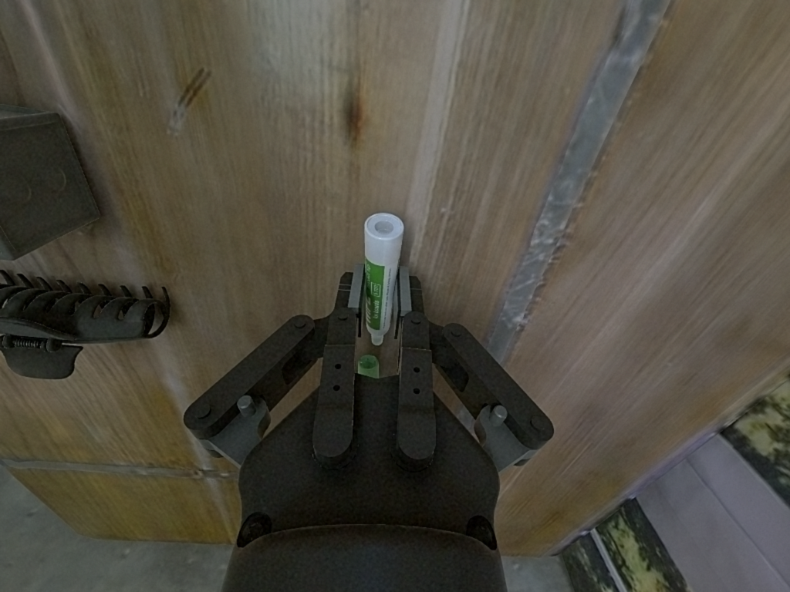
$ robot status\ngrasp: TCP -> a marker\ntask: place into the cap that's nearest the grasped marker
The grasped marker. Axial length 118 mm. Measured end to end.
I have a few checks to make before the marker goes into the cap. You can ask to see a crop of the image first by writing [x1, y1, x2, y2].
[340, 300, 440, 400]
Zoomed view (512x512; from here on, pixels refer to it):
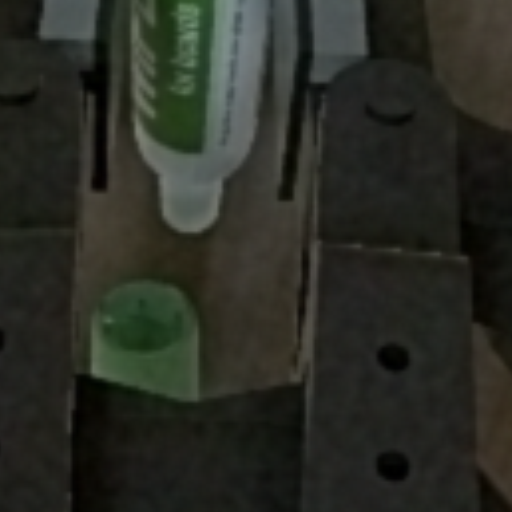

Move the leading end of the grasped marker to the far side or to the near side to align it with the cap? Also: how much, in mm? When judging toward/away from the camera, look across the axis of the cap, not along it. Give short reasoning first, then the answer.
Leading end at (182, 231), cap at (145, 318)
Gap along the axis ≈ 13.8 mm
Pushed straight in, it lands at (180, 296)
Its miss has a component of 21.8 px to the far side
Scale that way ≈ 4.91 px/mm
Offset = 21.8 / 4.91 = 4.4 mm
So: Near side, 4.4 mm

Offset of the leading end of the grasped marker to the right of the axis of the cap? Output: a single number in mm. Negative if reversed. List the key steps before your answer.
Leading end at (182, 231), cap at (145, 318)
Gap along the axis ≈ 13.8 mm
Pushed straight in, it lands at (180, 296)
Its miss has a component of 35.4 px right
Scale that way ≈ 6.64 px/mm
Offset = 35.4 / 6.64 = 5.3 mm
So: 5.3

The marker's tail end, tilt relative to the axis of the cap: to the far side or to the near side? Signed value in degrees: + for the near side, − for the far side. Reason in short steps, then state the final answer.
If it were straight, the marker would be seen about 45° from end-on
It's seen about 28° from end-on
Its tail end leans 45 - 28 = 17° to the near side, so its leading end points to the far side
So: 17
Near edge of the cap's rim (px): (144, 352)
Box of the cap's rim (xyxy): [100, 285, 189, 352]
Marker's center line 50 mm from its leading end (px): (193, 41)
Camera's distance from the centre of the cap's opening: 25.0 cm
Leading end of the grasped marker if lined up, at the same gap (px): (145, 253)
